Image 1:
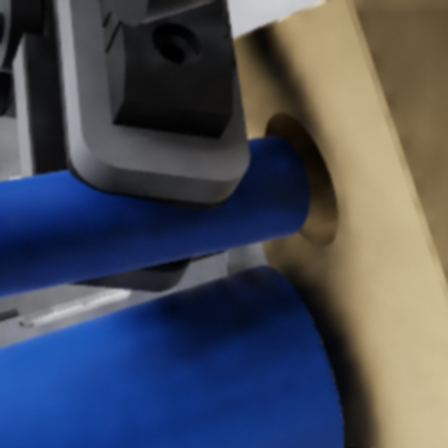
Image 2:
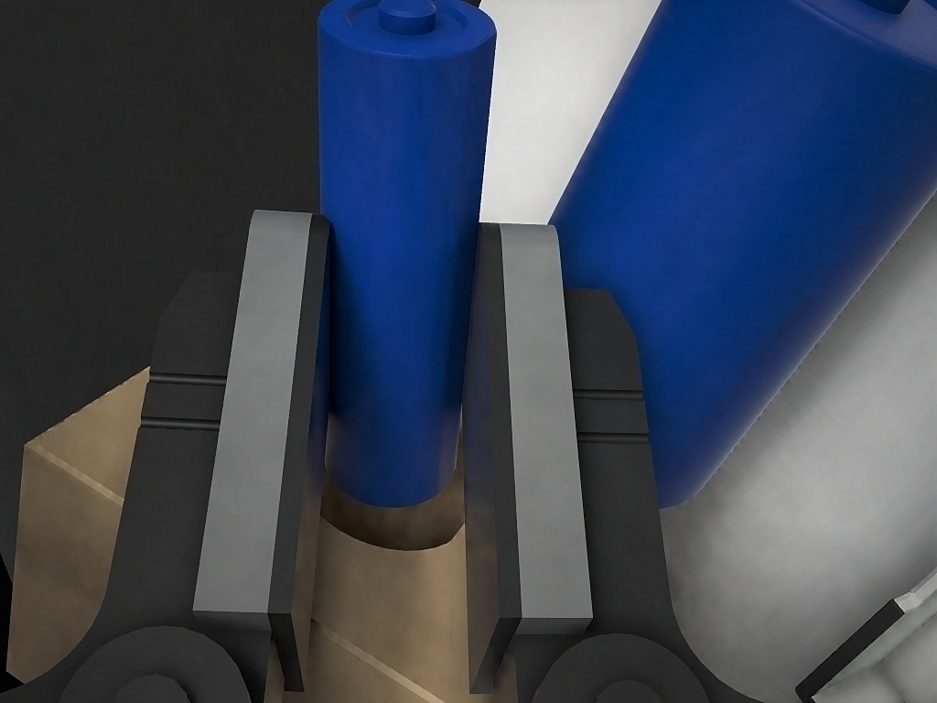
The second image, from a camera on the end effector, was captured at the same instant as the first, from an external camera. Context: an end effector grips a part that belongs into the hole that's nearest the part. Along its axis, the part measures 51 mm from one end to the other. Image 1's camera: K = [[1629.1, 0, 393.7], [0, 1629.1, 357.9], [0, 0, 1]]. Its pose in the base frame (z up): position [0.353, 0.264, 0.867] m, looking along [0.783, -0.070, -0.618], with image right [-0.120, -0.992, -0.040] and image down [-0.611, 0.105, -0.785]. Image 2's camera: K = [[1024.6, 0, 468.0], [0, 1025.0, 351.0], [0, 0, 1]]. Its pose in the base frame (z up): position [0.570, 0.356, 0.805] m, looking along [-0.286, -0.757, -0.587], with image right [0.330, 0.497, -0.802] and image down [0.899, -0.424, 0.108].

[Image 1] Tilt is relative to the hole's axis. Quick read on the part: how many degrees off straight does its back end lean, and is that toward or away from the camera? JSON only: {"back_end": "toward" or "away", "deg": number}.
{"back_end": "toward", "deg": 10.7}
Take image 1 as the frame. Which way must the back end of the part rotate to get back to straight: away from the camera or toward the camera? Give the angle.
Away from the camera, 10.7°
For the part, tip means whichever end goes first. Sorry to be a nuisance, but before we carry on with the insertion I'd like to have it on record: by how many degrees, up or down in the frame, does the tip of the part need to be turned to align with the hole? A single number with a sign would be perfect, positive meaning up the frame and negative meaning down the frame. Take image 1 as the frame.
+8.0°
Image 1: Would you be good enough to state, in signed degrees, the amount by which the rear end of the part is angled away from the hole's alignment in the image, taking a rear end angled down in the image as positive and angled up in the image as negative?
-8.0°
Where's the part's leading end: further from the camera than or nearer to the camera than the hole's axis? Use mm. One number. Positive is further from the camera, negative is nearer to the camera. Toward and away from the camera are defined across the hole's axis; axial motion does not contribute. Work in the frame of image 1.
-0.3
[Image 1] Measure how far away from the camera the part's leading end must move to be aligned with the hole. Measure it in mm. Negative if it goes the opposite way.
0.3
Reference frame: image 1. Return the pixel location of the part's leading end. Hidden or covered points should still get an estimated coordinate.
(283, 185)
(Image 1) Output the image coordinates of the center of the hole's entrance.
(300, 180)
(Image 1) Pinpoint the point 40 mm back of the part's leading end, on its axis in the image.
(19, 236)
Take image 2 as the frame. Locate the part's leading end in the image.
(390, 464)
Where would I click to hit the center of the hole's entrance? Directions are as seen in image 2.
(387, 483)
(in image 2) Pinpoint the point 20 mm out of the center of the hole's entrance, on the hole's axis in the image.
(437, 341)
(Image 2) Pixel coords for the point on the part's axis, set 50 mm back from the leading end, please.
(407, 15)
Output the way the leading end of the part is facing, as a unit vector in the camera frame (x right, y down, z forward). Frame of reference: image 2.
[-0.07, 0.78, 0.62]
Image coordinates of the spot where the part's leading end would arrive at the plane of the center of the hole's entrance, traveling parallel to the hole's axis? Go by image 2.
(384, 482)
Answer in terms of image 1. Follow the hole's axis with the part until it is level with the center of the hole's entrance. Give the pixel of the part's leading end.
(300, 178)
